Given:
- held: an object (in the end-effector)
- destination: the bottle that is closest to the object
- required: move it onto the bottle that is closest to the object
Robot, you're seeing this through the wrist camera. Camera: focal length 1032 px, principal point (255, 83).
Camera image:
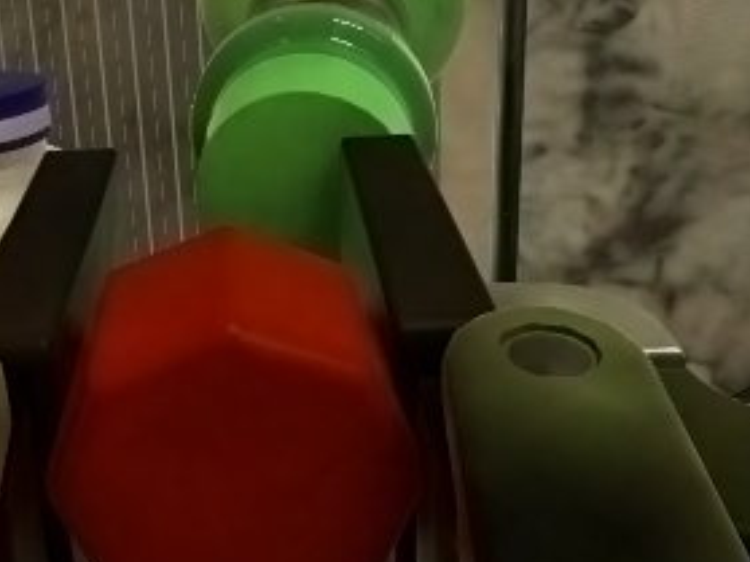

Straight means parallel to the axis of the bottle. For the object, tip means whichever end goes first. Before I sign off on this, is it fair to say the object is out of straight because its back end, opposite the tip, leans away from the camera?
No
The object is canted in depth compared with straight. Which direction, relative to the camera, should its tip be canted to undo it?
Toward the camera
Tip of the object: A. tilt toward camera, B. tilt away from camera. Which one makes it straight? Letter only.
A
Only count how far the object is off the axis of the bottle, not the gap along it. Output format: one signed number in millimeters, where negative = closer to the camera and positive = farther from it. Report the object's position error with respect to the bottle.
2.8
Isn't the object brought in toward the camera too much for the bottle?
No
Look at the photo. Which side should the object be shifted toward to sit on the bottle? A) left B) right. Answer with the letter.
B
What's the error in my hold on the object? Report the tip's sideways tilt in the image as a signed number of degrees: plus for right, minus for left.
-7.3°
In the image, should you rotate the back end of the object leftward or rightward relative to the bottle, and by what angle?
Leftward, 7.3°
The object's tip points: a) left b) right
a
